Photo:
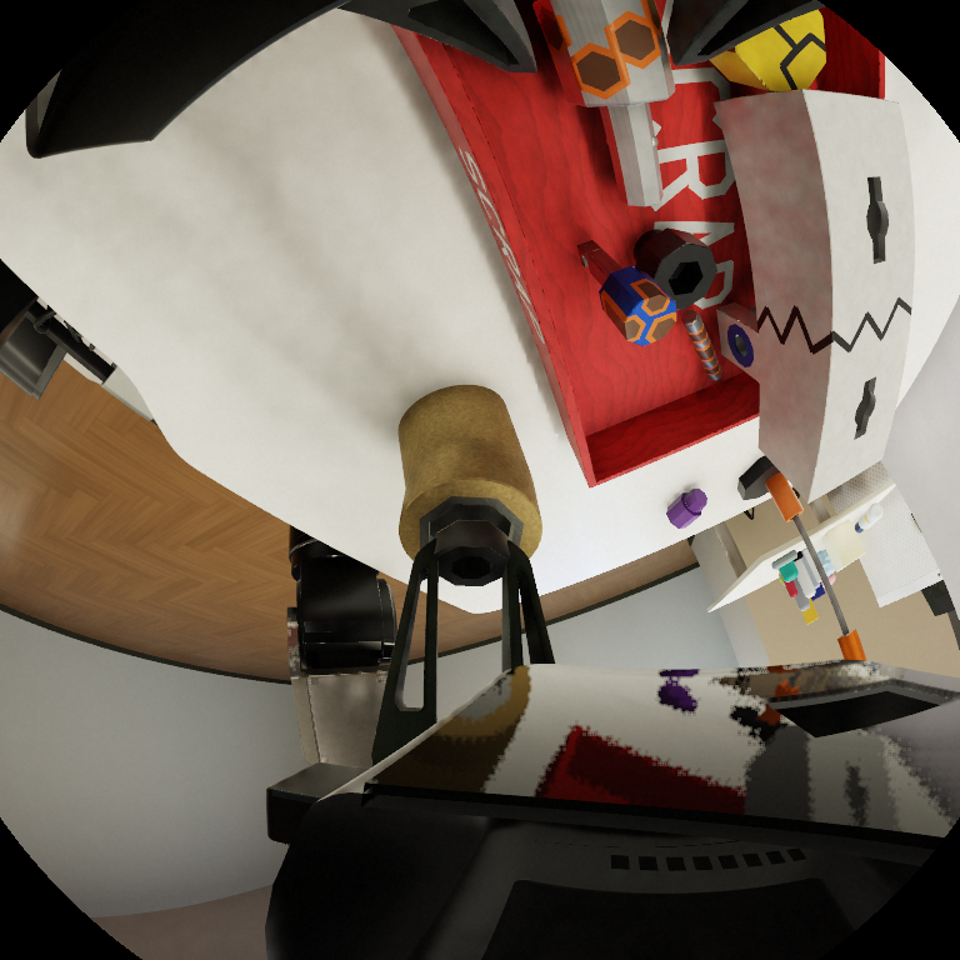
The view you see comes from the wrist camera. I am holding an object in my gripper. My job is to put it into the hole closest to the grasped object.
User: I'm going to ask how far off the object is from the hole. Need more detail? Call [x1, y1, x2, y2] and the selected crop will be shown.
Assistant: [370, 450, 550, 630]
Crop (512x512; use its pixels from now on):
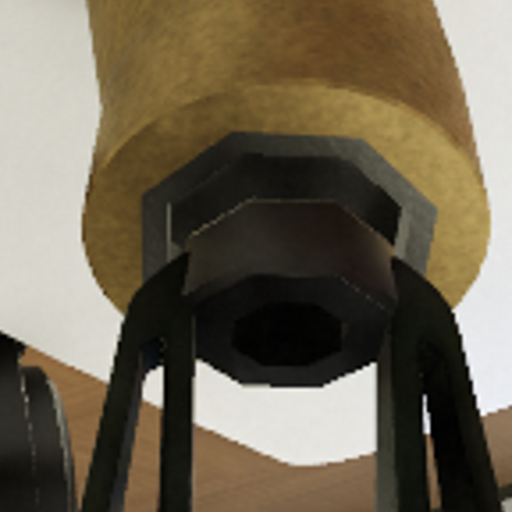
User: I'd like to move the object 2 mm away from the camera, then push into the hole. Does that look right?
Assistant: Not yet. Tilt the object's back end 7° toward the camera, pivoting on its leading end. Then make that move, and slide it straight in.
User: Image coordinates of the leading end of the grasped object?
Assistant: x=287, y=261
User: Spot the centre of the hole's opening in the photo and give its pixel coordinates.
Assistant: x=286, y=247
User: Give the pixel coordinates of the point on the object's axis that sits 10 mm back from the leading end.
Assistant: x=288, y=329
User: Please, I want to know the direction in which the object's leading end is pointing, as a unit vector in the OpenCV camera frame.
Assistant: [-0.03, -0.68, 0.73]
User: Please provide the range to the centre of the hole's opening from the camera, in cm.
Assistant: 14.4 cm
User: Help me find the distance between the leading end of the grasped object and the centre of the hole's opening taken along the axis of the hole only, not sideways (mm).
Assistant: 4
